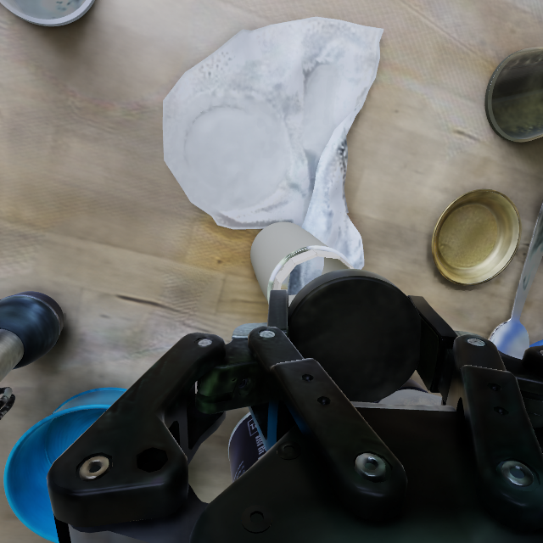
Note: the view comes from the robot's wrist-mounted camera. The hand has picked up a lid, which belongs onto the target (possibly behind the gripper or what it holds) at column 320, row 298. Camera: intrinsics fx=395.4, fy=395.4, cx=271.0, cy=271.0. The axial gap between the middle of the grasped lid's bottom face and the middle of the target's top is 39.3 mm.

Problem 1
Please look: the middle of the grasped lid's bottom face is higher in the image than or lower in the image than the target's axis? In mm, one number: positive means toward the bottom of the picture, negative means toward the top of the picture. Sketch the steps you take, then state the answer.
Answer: Leading end at (348,330), target at (320,298)
Gap along the axis ≈ 39.3 mm
Pushed straight on, it lands at (319,298)
Its miss has a component of 0.6 px toward the bottom of the picture
Scale that way ≈ 1.94 px/mm
Offset = 0.6 / 1.94 = 0.3 mm
Final answer: 0.3
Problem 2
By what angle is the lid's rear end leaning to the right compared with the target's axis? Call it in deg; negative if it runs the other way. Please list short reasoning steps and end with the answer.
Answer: Leading end at (348,330)
10 mm back along its center line: (353,340)
If it were straight, that would be at (357,341)
The difference has a component of 4.6 px to the left
At about 2.57 px/mm, that's 4.6 / 2.57 = 1.8 mm
Its rear end leans asin(1.8 / 10) = 10° that way, so its leading end points to the right
Final answer: -10
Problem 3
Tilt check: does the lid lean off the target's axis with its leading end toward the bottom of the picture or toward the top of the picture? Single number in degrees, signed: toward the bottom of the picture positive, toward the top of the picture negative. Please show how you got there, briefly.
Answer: Leading end at (348,330)
10 mm back along its center line: (353,340)
If it were straight, that would be at (357,341)
The difference has a component of 1.2 px toward the top of the picture
At about 2.49 px/mm, that's 1.2 / 2.49 = 0.5 mm
Its rear end leans asin(0.5 / 10) = 3° that way, so its leading end points toward the bottom of the picture
Final answer: 3
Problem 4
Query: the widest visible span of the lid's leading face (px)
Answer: 130 px
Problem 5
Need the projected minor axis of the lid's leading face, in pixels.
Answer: 119 px
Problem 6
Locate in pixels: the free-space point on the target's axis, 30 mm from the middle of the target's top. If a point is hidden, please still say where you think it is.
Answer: (341,321)
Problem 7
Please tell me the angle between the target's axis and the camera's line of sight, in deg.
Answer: 25°
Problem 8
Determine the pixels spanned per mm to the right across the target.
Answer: 2.0
